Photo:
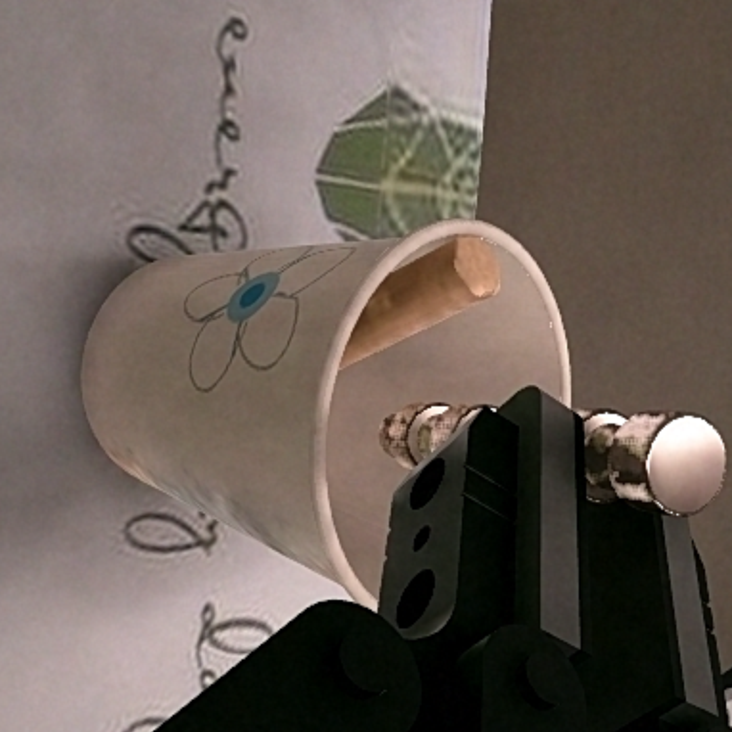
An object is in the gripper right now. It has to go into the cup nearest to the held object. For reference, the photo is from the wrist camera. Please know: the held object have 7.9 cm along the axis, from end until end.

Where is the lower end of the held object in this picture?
[399, 435]

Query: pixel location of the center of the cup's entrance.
[460, 437]

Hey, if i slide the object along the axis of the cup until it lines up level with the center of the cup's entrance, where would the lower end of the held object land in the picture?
[390, 432]

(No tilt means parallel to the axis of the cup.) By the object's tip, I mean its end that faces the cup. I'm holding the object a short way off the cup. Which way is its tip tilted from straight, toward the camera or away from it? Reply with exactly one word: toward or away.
away

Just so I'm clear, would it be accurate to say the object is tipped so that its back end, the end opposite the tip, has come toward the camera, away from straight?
Yes

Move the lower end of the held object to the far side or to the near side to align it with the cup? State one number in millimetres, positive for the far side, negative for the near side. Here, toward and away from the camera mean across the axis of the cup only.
+19

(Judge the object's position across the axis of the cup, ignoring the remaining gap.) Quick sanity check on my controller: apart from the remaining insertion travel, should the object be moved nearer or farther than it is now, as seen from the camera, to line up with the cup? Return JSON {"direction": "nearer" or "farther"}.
{"direction": "farther"}

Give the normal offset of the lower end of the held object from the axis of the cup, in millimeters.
19 mm
